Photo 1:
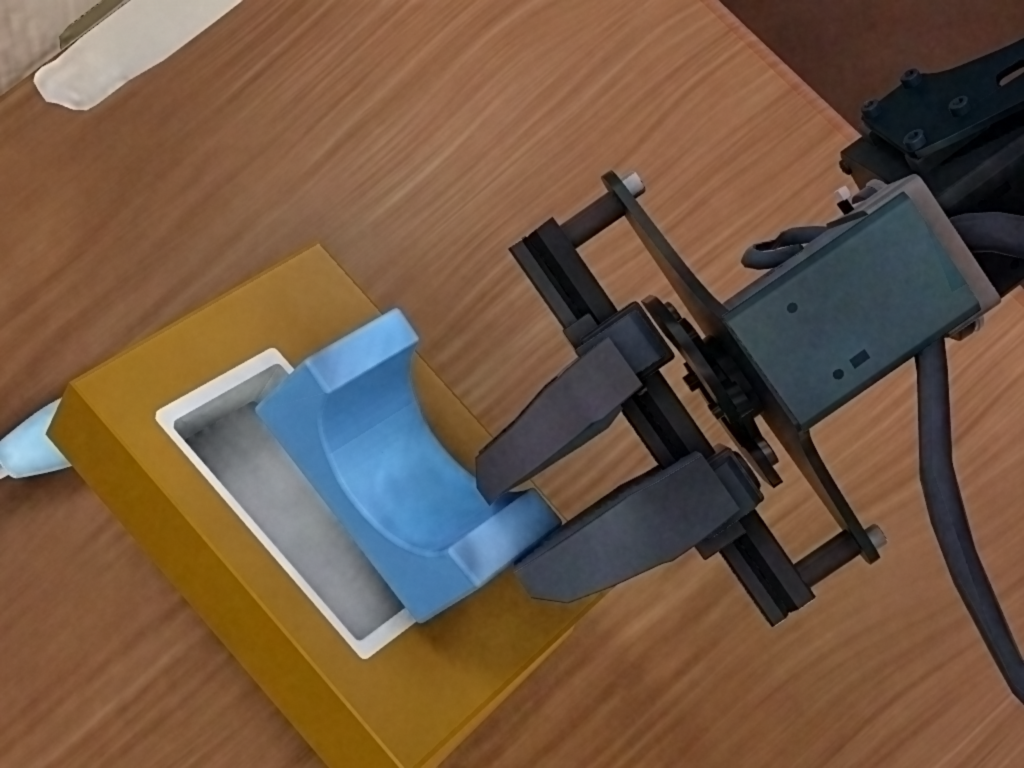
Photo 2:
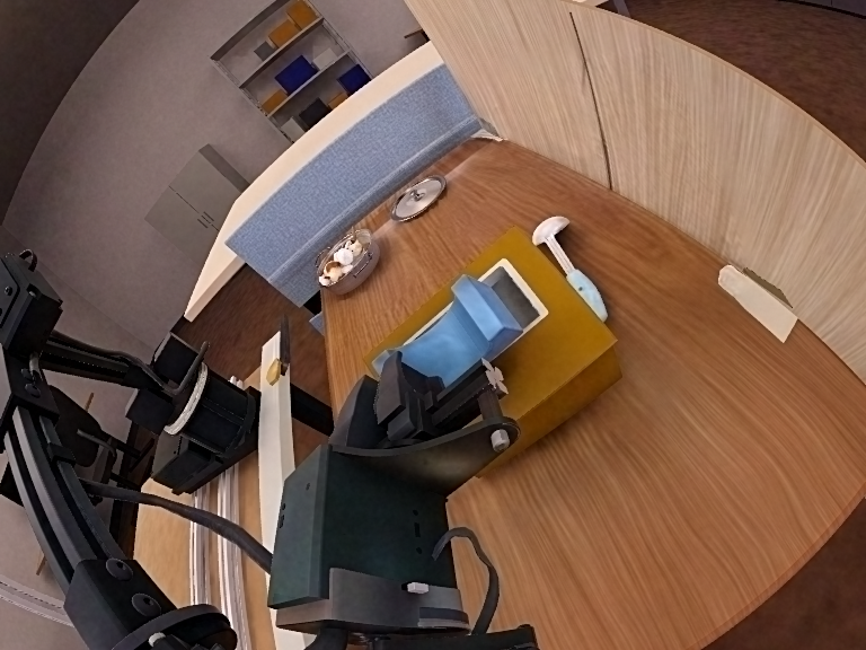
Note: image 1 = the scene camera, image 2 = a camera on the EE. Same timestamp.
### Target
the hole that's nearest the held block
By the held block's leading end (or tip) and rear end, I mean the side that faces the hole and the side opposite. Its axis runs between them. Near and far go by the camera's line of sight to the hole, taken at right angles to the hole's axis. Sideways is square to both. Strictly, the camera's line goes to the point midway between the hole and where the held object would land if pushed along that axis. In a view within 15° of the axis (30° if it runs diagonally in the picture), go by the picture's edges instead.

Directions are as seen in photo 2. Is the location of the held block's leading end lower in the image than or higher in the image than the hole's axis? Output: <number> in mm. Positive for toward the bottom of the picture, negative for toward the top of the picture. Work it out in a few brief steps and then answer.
Leading end at (460, 348), hole at (472, 329)
Gap along the axis ≈ 11.9 mm
Pushed straight in, it lands at (467, 350)
Its miss has a component of 21.0 px toward the bottom of the picture
Scale that way ≈ 1.88 px/mm
Offset = 21.0 / 1.88 = 11.2 mm
Answer: 11.2

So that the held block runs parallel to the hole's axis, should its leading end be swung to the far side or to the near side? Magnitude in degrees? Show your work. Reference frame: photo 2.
If it were straight, the held block would be seen about 17° from end-on
It's seen about 22° from end-on
Its rear end leans 22 - 17 = 5° to the far side, so its leading end points to the near side
Answer: far side, 5°

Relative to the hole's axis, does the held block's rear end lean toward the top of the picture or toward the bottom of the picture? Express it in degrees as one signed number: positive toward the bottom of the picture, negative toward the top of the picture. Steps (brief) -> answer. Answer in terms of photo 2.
Leading end at (460, 348)
30 mm back along its center line: (434, 348)
If it were straight, that would be at (441, 344)
The difference has a component of 5.7 px toward the bottom of the picture
At about 2.34 px/mm, that's 5.7 / 2.34 = 2.4 mm
Its rear end leans asin(2.4 / 30) = 5° that way, so its leading end points toward the top of the picture
Answer: 5
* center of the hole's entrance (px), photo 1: (316, 496)
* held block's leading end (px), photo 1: (379, 488)
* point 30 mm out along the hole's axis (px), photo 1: (363, 436)
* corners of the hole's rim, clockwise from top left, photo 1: (169, 424), (275, 358), (458, 566), (361, 646)
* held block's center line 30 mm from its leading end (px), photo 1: (437, 439)
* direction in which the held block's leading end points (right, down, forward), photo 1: [-0.49, 0.41, 0.77]
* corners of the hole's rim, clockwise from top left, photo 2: (408, 344), (501, 264), (542, 313), (443, 394)
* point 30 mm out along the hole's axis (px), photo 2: (456, 322)
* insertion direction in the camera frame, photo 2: [0.35, 0.12, 0.93]
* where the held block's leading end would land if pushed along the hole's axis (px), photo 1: (360, 511)

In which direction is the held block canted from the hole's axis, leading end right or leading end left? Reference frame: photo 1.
left

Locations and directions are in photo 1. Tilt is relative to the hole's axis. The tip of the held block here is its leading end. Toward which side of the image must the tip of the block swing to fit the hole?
Right
